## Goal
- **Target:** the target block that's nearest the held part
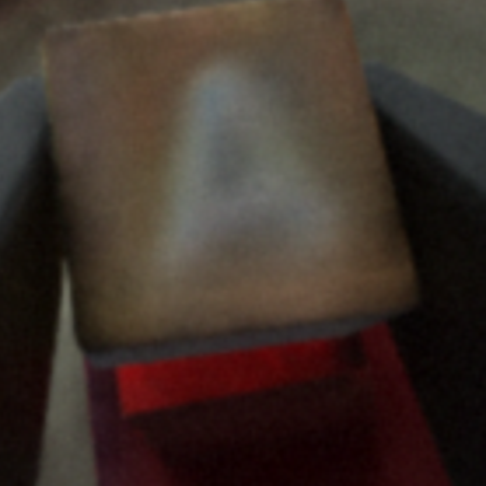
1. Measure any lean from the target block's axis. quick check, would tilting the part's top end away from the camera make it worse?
no
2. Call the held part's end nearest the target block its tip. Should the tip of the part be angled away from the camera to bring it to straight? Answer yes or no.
no
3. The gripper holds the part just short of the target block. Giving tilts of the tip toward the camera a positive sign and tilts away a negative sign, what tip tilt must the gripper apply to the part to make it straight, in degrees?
+16.2°
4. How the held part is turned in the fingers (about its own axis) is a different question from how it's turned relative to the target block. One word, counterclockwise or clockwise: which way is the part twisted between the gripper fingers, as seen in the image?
counterclockwise
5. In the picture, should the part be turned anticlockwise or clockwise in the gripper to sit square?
clockwise
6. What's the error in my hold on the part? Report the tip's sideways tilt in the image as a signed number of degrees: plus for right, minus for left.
-7.0°
